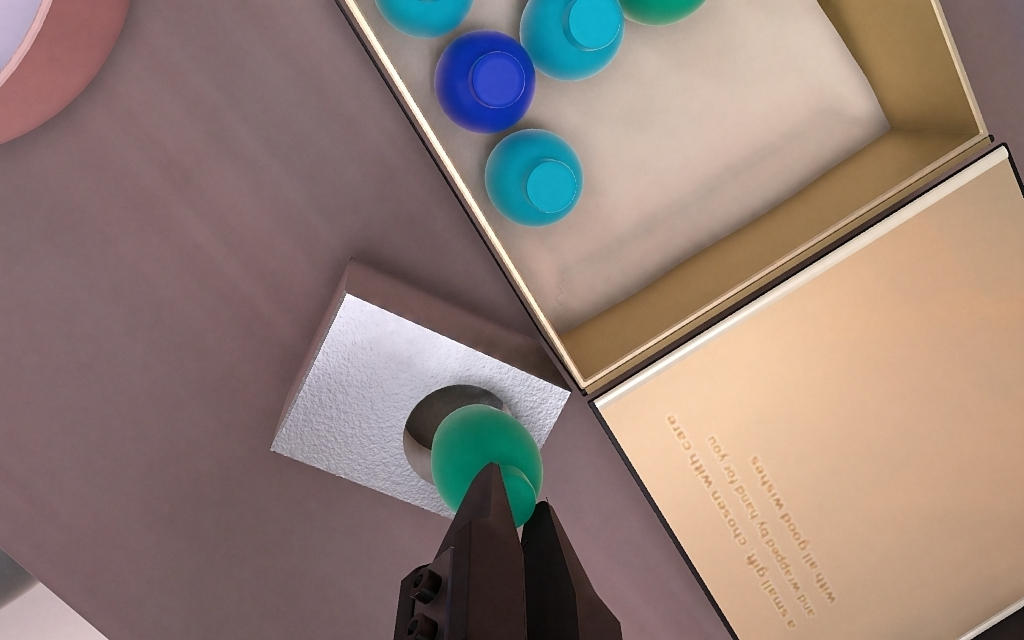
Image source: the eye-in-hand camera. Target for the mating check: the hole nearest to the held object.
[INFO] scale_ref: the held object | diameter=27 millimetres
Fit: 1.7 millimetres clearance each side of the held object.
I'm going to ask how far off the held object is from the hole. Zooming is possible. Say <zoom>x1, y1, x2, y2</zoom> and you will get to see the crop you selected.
<zoom>380, 320, 640, 580</zoom>
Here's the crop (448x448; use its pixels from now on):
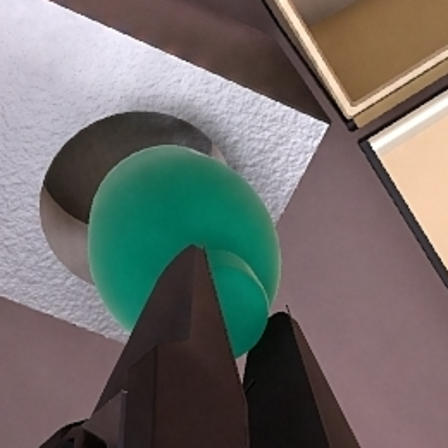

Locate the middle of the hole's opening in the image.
[137, 203]

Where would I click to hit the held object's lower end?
[163, 215]

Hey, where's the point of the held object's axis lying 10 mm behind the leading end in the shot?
[175, 236]

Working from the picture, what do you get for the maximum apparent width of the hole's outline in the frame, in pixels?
196

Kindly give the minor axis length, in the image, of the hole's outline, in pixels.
179

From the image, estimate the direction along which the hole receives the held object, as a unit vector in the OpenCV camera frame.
[-0.15, -0.25, 0.96]

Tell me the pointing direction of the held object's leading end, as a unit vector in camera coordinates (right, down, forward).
[-0.22, -0.17, 0.96]

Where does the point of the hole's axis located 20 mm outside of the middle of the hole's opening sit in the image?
[150, 257]

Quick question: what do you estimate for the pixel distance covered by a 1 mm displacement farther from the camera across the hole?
5.9

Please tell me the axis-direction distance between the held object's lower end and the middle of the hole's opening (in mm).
2.3

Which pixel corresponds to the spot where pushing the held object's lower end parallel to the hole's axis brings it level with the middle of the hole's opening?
[161, 209]

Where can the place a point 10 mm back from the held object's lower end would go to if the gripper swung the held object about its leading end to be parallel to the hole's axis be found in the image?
[170, 241]

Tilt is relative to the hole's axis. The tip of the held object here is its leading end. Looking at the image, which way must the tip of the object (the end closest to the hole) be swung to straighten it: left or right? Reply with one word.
right

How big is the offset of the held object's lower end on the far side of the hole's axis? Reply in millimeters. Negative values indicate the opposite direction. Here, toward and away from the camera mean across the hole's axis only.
2.0

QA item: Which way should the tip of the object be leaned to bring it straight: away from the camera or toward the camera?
The tip should be leaned 3.3° toward the camera.

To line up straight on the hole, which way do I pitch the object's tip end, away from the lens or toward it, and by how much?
Toward the lens, 3.3°

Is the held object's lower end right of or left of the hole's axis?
right

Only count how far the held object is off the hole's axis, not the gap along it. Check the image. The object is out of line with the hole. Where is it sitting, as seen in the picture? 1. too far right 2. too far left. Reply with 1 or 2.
1
